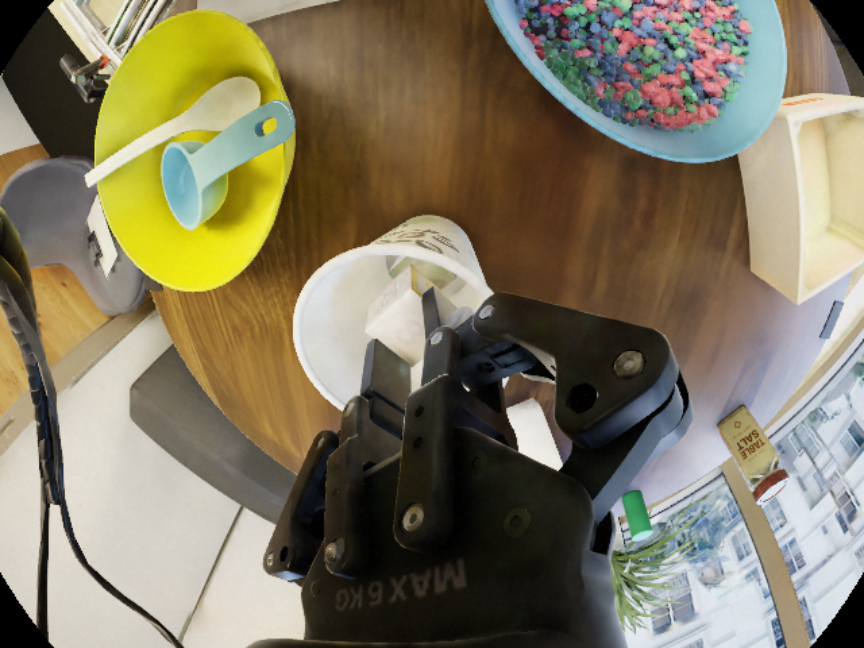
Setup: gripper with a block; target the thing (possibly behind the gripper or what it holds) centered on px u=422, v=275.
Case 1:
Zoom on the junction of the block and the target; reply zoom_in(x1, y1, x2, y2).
zoom_in(310, 210, 470, 370)
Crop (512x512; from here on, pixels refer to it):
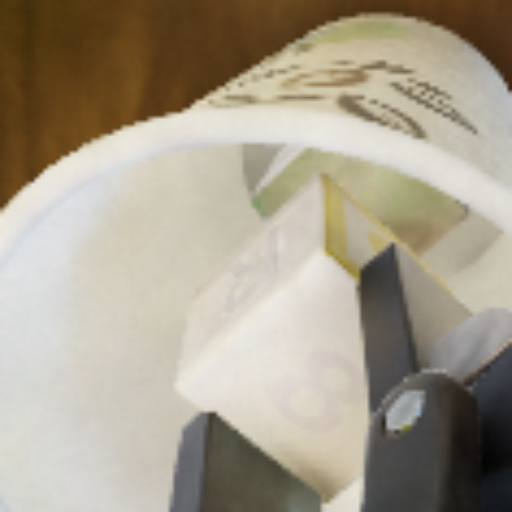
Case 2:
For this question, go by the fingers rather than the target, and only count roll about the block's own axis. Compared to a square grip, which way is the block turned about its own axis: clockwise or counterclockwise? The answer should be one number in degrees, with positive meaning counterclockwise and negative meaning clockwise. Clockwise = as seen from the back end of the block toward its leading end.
0
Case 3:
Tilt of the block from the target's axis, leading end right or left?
Left
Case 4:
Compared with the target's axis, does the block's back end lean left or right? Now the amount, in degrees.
9° right
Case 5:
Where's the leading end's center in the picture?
(322, 290)
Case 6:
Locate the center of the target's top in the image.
(358, 209)
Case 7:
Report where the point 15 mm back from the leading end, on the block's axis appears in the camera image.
(323, 338)
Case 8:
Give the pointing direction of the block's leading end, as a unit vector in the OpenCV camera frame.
[-0.06, -0.52, 0.85]
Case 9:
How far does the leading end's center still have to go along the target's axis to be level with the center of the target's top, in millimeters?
32.9 mm
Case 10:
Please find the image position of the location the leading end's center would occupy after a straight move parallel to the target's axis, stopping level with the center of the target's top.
(350, 209)
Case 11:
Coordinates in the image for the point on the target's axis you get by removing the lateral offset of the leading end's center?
(332, 289)
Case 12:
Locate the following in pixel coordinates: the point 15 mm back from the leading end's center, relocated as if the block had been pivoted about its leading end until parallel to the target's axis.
(306, 336)
